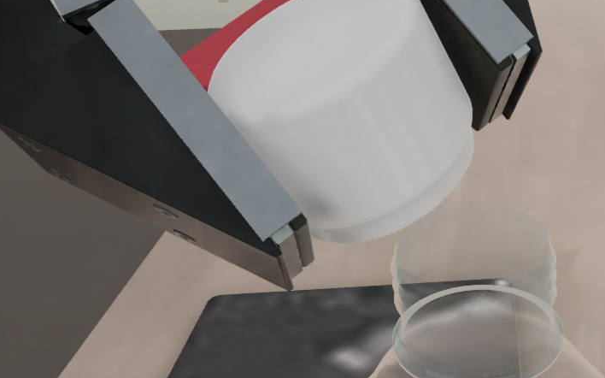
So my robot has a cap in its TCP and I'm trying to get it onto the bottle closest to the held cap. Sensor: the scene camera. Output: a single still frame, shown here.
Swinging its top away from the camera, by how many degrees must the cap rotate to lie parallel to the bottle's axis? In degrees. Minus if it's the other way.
11
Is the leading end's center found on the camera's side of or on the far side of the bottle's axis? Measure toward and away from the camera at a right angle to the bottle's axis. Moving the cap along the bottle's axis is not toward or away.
camera's side
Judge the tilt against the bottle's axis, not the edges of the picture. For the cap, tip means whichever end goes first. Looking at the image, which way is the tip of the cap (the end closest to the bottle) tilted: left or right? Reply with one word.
right
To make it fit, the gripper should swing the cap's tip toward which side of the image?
Left
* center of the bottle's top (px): [473, 253]
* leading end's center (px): [383, 173]
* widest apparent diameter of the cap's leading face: 197 px
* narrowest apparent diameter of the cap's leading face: 109 px
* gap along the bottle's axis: 18 mm
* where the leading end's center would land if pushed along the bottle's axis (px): [394, 277]
